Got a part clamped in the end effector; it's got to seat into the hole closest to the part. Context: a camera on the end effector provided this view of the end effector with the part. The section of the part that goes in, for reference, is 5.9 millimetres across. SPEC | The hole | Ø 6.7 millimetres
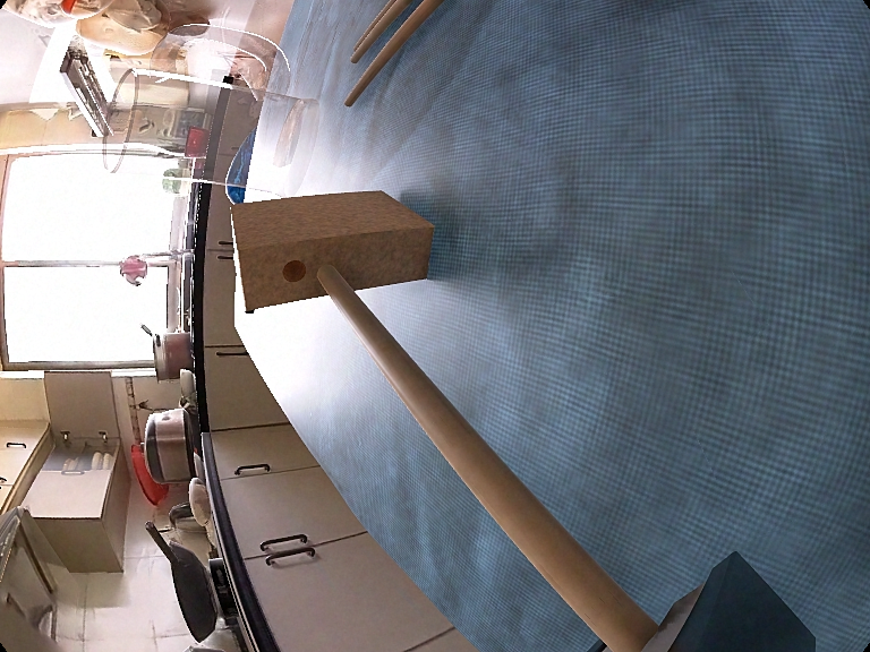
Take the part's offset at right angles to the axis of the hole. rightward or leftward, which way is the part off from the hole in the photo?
rightward
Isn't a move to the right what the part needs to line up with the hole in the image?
No
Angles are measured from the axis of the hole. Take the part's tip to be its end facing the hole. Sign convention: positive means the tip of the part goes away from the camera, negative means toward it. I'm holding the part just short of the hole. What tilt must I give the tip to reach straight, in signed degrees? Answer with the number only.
2
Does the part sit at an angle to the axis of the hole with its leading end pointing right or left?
left
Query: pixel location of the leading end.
(325, 272)
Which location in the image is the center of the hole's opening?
(294, 271)
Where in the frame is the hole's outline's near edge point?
(288, 262)
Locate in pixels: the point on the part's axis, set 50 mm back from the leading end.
(430, 407)
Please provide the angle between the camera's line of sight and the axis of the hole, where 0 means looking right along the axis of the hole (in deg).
29°
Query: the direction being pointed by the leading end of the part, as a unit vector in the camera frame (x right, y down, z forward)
[-0.55, -0.55, 0.63]
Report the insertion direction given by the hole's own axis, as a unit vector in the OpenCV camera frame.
[-0.51, -0.55, 0.66]
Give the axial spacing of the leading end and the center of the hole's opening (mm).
7 mm
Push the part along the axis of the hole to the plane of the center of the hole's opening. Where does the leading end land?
(318, 261)
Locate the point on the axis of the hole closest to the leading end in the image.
(299, 282)
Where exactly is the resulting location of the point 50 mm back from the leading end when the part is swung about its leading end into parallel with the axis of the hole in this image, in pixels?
(417, 409)
